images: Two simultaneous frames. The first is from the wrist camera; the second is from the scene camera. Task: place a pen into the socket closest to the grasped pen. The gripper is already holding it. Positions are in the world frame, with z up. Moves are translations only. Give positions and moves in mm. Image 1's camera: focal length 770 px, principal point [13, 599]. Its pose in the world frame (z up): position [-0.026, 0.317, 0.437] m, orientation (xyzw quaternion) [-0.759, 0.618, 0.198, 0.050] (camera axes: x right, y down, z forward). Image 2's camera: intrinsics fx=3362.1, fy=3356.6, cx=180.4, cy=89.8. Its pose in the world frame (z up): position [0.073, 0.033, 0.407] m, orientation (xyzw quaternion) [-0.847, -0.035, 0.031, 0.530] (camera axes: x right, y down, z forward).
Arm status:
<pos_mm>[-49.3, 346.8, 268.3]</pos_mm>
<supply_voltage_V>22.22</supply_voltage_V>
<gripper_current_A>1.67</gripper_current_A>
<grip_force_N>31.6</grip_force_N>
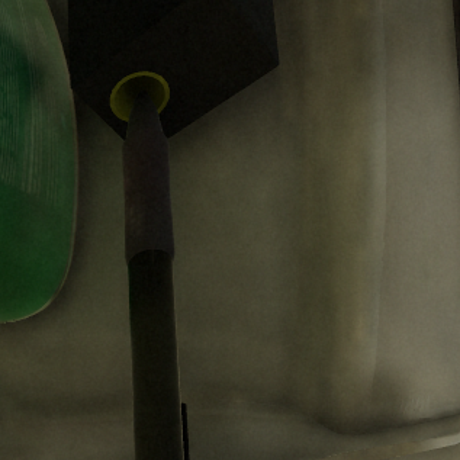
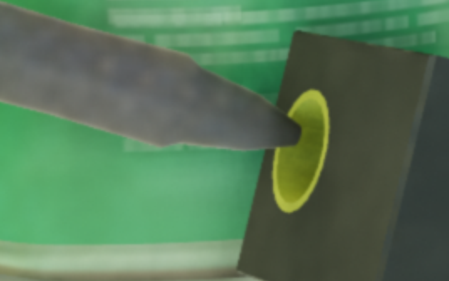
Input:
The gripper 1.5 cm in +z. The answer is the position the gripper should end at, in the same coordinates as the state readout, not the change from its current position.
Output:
[-49.3, 346.8, 283.3]
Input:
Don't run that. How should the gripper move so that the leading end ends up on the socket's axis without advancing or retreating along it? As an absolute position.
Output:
[-50.5, 347.7, 266.2]
